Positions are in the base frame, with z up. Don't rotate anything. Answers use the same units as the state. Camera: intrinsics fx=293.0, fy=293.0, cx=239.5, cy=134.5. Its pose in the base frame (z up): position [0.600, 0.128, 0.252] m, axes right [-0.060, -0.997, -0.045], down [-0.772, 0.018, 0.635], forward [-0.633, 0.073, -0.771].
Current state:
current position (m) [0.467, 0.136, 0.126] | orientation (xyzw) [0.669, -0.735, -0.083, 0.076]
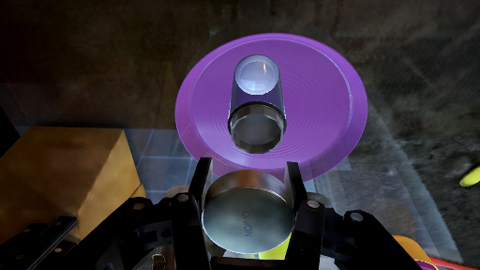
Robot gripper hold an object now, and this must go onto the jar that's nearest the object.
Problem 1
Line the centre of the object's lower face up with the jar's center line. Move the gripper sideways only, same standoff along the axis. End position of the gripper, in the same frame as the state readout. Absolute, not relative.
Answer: [0.456, 0.132, 0.126]
